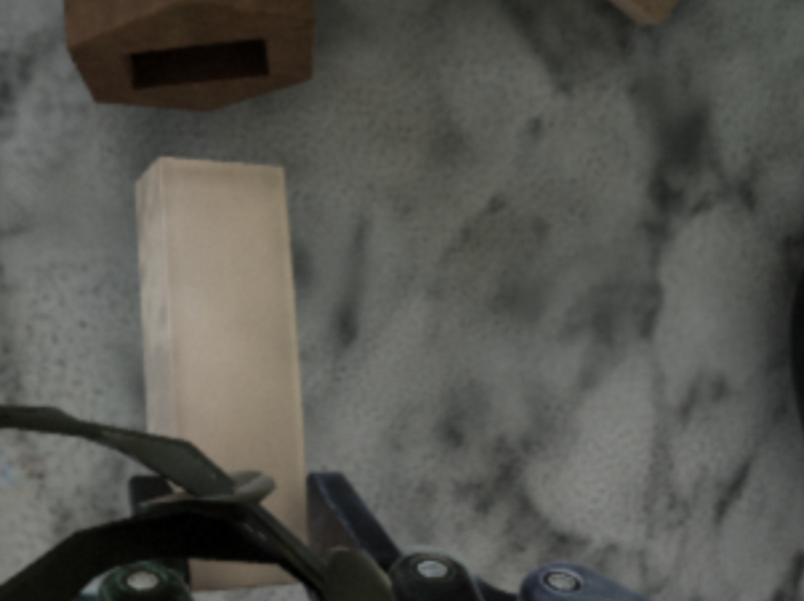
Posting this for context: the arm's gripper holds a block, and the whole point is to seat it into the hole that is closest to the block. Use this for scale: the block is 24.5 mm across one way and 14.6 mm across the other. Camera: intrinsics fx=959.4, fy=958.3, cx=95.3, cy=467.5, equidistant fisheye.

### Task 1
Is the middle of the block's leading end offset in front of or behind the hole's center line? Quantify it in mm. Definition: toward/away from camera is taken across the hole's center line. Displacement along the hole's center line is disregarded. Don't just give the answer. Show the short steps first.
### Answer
Leading end at (208, 174), hole at (197, 64)
Gap along the axis ≈ 21.3 mm
Pushed straight in, it lands at (197, 71)
Its miss has a component of 6.5 px away from the viewer
Scale that way ≈ 2.14 px/mm
Offset = 6.5 / 2.14 = 3.0 mm
Final answer: Behind, 3.0 mm
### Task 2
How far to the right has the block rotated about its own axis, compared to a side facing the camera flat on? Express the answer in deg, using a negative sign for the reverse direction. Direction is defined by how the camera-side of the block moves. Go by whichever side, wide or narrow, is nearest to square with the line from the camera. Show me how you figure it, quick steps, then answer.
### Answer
Across its leading end, its midline runs from (145, 169) to (268, 178)
Square to the camera, that would run from (142, 178) to (274, 170)
So it's rolled about 23° to the right
Final answer: +23
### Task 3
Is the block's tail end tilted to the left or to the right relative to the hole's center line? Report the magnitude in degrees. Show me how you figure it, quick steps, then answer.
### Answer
Leading end at (208, 174)
50 mm back along its center line: (225, 442)
If it were straight, that would be at (231, 442)
The difference has a component of 5.9 px to the left
At about 5.6 px/mm, that's 5.9 / 5.6 = 1.1 mm
Its tail end leans asin(1.1 / 50) = 1° that way, so its leading end points to the right
Final answer: Left, 1°
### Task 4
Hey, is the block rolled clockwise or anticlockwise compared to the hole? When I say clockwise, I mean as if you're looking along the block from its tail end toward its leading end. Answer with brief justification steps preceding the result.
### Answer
Across its leading end, its midline runs from (145, 169) to (268, 178)
Matched to the hole, that would run from (142, 179) to (274, 169)
So it's rolled about 26° clockwise
Final answer: Clockwise
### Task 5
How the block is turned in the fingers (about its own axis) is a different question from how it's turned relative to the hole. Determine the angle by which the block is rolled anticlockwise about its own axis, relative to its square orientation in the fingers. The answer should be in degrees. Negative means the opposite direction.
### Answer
-13
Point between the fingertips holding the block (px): (234, 521)
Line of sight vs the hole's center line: 65°
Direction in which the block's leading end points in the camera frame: [-0.04, -1.00, 0.04]
